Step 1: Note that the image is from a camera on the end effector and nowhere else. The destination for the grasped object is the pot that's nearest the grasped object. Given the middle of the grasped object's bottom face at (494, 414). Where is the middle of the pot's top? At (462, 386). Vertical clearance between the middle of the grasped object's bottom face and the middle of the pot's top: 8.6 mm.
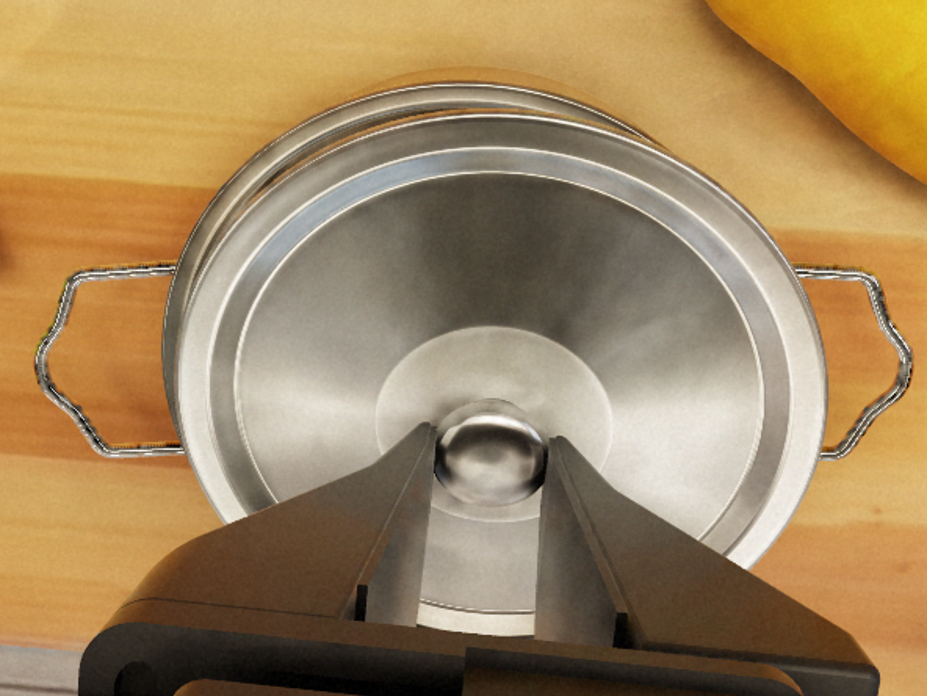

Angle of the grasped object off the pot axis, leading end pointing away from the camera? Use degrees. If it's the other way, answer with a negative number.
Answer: -4

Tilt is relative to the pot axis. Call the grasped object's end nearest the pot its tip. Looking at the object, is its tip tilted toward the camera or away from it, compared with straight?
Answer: toward

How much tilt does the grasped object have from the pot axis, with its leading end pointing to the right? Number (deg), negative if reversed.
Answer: 1

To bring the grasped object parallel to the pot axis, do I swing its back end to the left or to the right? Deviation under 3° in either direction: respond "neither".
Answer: neither

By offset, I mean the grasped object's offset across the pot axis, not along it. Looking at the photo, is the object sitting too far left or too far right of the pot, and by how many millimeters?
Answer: Too far right, 5 mm
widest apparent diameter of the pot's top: 616 px
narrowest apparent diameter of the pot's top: 545 px
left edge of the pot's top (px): (159, 369)
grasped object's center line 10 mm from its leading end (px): (491, 451)
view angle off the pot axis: 28°
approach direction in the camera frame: [0.06, -0.46, 0.88]
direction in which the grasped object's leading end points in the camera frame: [0.09, -0.53, 0.85]
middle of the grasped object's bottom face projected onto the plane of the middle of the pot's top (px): (494, 388)
